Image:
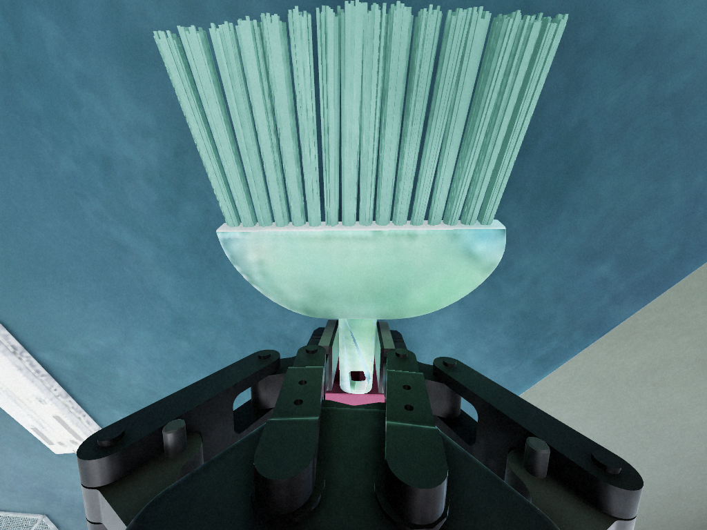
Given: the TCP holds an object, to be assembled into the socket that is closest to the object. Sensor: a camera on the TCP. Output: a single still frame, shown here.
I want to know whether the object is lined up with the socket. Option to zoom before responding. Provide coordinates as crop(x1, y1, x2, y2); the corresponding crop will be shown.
crop(280, 290, 450, 460)
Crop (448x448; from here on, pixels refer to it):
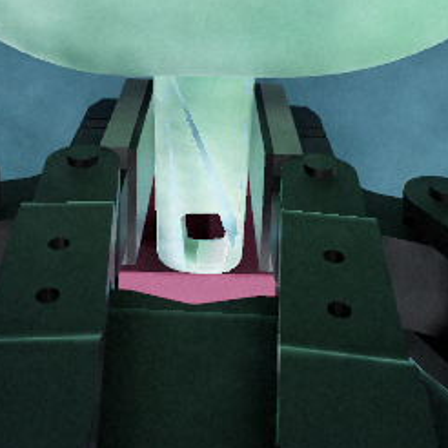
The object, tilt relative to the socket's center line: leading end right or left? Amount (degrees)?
1° right
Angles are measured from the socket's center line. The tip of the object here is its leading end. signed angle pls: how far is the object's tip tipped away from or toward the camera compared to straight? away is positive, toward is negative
+8°
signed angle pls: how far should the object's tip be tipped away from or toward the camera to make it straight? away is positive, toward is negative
-8°
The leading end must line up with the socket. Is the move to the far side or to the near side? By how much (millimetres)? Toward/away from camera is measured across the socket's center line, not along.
12 mm to the far side
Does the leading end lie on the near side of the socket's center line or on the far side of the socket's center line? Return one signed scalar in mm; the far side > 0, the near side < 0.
-12
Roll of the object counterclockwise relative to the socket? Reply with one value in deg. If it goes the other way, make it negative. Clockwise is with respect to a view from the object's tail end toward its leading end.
-1
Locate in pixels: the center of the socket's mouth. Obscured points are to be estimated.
(162, 225)
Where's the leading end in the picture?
(200, 260)
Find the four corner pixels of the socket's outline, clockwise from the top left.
(118, 205), (209, 207), (210, 247), (113, 245)
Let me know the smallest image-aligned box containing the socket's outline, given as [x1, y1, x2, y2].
[113, 205, 210, 247]
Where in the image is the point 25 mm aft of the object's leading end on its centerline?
(202, 202)
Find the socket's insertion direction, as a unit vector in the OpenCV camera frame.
[-0.02, 0.90, 0.43]
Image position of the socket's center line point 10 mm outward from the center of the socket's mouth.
(163, 200)
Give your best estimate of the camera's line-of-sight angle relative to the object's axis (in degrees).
31
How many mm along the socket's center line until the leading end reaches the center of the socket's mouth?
1 mm
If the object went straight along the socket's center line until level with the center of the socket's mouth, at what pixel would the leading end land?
(200, 262)
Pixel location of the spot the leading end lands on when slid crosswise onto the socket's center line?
(162, 223)
